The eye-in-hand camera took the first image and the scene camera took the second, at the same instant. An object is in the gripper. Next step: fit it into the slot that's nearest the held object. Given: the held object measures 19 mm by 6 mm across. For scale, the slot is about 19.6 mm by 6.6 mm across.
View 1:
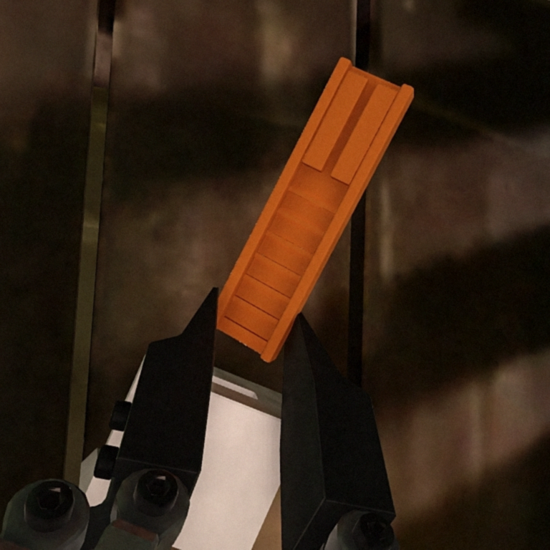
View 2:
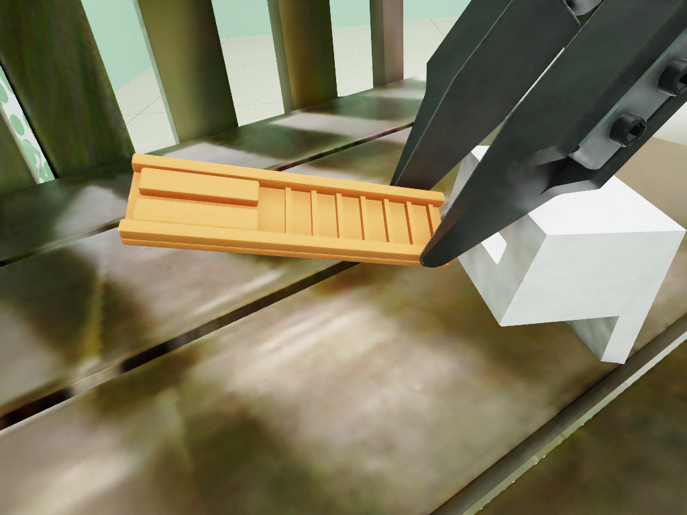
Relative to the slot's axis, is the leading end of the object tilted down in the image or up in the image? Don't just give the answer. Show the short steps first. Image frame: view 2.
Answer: Leading end at (445, 229)
50 mm back along its center line: (238, 209)
If it were straight, that would be at (238, 235)
The difference has a component of 26.6 px up in the image
At about 4.59 px/mm, that's 26.6 / 4.59 = 5.8 mm
Its rear end leans asin(5.8 / 50) = 7° that way, so its leading end points down in the image
=> down
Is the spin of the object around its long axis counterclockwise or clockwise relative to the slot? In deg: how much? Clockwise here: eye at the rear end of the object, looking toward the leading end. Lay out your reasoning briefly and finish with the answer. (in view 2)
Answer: Across its leading end, its midline runs from (438, 198) to (451, 264)
Matched to the slot, that would run from (432, 208) to (459, 254)
So it's rolled about 23° clockwise
=> clockwise, 23°
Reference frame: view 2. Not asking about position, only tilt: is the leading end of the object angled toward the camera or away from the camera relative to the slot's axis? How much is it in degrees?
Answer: away, 2°
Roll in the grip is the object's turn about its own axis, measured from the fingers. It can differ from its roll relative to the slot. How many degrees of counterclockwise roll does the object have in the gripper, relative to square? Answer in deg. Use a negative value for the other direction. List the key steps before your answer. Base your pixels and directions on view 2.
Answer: Across its leading end, its midline runs from (438, 198) to (451, 264)
Square in the fingers, that would run from (432, 209) to (459, 253)
So it's rolled about 25° clockwise
=> -25
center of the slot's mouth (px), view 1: (220, 381)
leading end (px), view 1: (239, 343)
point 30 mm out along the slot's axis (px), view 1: (269, 271)
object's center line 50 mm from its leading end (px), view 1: (334, 160)
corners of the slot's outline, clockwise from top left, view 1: (184, 364), (255, 392), (258, 400), (183, 370)
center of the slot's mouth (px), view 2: (483, 230)
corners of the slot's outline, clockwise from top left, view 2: (471, 198), (507, 243), (497, 265), (463, 218)
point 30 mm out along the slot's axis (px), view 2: (371, 233)
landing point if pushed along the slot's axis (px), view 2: (483, 228)
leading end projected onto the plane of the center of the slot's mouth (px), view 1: (222, 382)
